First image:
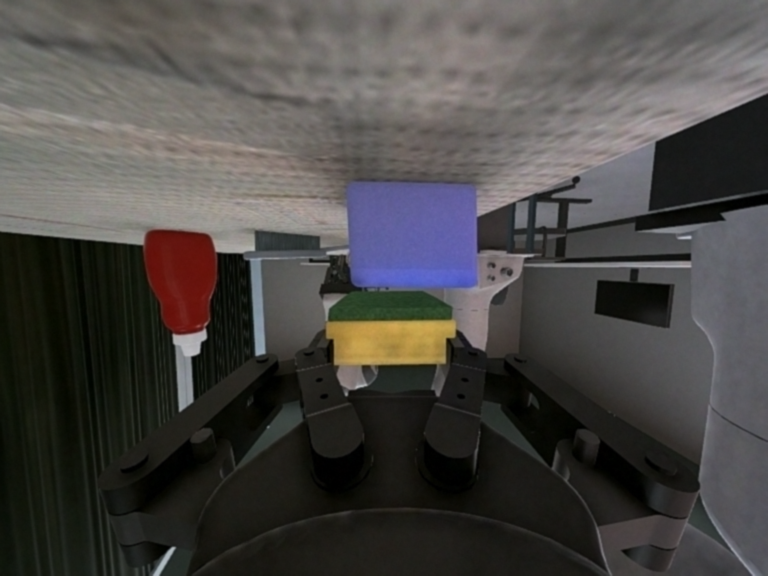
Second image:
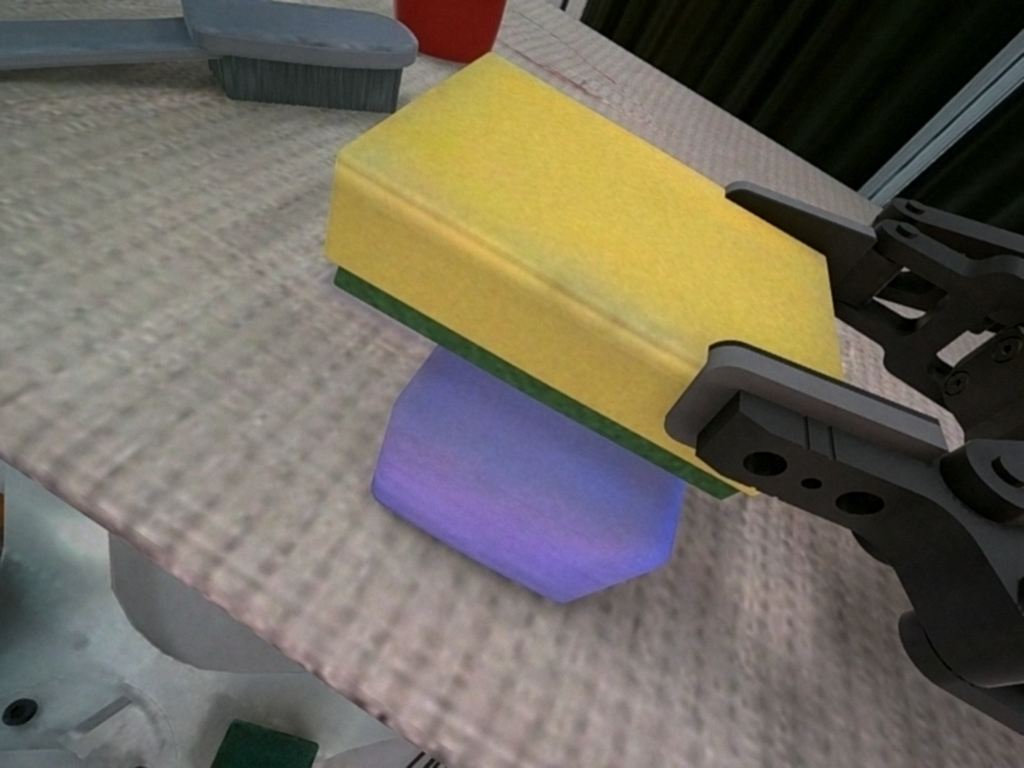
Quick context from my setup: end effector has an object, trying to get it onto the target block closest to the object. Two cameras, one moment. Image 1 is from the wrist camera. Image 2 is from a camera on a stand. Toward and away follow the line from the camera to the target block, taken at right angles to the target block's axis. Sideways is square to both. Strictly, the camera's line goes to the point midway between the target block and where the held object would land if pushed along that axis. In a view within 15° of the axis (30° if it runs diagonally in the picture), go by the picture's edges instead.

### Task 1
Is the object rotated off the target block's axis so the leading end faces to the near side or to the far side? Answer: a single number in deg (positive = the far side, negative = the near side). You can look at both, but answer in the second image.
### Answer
+1.2
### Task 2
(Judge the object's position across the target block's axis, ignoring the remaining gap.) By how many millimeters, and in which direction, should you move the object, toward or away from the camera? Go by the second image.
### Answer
11.2 mm toward the camera
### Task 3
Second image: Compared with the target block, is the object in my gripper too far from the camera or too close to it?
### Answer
It's too far from the camera.
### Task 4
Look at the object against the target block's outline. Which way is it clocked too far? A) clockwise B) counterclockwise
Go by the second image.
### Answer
B
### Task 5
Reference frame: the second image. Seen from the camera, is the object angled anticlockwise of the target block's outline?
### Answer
Yes
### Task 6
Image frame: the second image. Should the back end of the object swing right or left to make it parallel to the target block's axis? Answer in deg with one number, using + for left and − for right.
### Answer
+0.7
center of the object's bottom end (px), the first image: (388, 297)
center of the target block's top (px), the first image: (408, 284)
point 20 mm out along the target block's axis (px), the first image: (407, 313)
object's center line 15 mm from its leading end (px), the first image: (388, 317)
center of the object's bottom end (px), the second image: (571, 305)
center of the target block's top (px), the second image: (578, 382)
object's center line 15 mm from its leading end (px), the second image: (599, 262)
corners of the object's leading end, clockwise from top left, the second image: (324, 282), (460, 160), (736, 320), (723, 505)
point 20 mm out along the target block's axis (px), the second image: (618, 332)
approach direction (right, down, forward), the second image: [-0.34, 0.56, 0.75]
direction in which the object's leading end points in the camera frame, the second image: [-0.34, 0.54, 0.76]
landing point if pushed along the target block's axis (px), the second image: (554, 331)
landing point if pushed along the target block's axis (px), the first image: (388, 282)
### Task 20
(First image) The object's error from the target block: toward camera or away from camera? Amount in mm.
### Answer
Away from camera, 10.3 mm.
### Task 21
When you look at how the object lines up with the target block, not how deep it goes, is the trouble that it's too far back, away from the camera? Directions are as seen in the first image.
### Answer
Yes
